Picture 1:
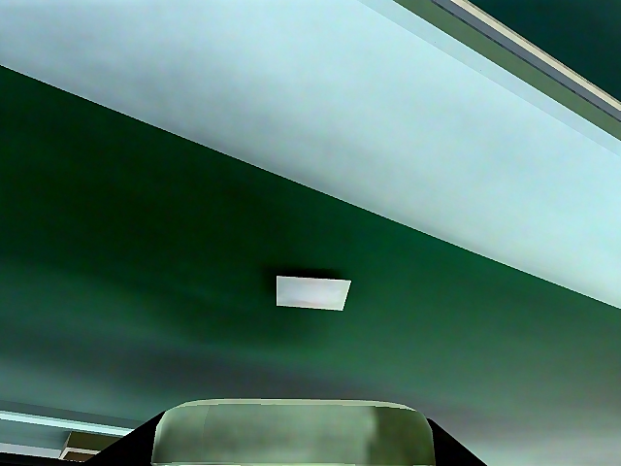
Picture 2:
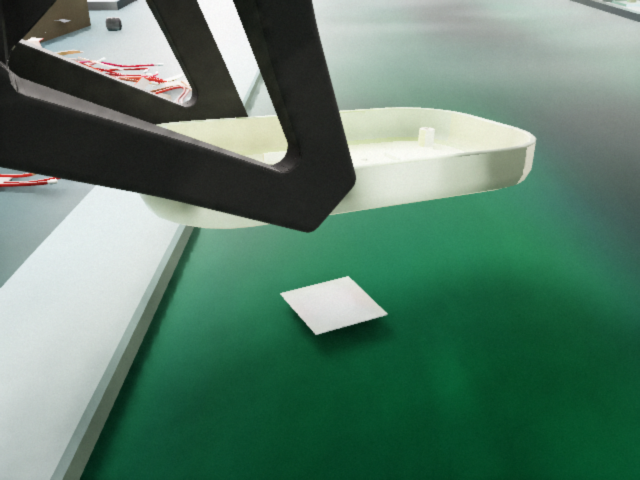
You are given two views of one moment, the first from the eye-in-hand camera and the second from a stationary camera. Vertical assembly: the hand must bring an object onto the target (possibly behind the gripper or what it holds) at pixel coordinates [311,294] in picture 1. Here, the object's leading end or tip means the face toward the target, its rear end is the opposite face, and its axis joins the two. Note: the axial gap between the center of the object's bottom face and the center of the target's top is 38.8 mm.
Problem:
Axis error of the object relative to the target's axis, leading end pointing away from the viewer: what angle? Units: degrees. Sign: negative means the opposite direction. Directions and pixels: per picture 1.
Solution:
-3.8

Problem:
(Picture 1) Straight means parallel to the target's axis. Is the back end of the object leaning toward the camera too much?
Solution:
No

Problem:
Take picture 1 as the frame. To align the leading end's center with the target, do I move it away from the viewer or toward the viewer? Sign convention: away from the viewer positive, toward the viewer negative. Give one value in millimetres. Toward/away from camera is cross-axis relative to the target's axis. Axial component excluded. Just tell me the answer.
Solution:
0

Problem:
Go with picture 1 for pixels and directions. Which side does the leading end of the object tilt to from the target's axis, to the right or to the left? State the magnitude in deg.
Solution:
3.9° left

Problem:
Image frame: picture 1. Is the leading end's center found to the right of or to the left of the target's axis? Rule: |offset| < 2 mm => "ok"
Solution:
ok

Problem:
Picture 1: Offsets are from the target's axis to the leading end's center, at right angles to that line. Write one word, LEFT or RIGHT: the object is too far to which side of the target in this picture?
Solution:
LEFT

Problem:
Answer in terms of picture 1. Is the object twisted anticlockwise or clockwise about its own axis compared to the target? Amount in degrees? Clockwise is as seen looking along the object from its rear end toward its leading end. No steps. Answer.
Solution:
0.4° clockwise
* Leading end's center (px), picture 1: (295, 423)
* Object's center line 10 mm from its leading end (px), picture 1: (294, 464)
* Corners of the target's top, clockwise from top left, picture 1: (273, 275), (350, 281), (343, 310), (276, 305)
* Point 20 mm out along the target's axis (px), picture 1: (306, 356)
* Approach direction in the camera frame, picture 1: [0.07, -0.84, 0.53]
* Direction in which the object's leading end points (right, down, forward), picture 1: [0.01, -0.88, 0.47]
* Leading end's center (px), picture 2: (334, 177)
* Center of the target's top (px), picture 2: (332, 303)
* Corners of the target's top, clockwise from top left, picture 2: (280, 293), (348, 275), (388, 313), (314, 335)
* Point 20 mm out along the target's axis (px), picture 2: (332, 240)
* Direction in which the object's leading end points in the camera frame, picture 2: [-0.02, 0.92, 0.38]
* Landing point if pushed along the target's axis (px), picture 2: (334, 305)
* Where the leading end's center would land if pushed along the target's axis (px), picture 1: (306, 293)

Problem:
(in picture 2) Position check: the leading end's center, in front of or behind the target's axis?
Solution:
In front

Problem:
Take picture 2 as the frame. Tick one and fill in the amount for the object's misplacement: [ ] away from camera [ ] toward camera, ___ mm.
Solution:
Toward camera, 1 mm
